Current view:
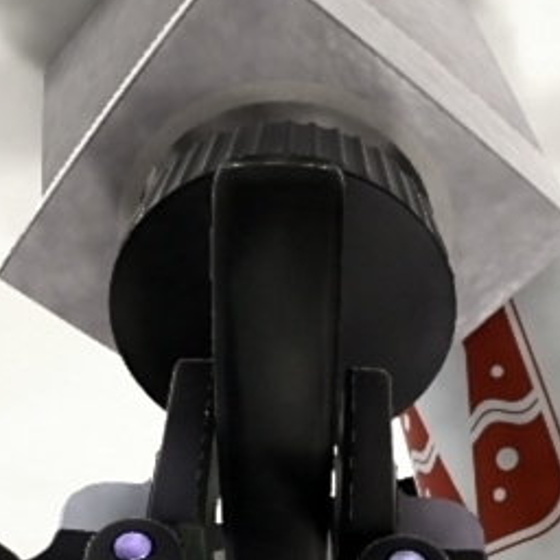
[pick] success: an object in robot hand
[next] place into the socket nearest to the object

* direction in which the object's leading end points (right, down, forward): [-0.02, -0.48, 0.88]
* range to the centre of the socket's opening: 19.4 cm
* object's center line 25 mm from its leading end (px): (281, 332)
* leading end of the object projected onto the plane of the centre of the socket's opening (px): (287, 223)
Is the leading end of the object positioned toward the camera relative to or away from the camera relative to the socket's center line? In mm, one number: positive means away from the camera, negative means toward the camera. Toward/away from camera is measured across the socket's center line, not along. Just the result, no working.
-5.0
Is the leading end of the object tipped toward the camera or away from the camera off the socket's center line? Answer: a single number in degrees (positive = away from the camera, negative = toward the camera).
2.9
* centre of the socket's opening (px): (284, 241)
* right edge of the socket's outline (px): (432, 253)
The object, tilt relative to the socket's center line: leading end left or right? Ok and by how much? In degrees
0.9° left
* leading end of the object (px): (284, 266)
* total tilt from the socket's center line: 3.0°
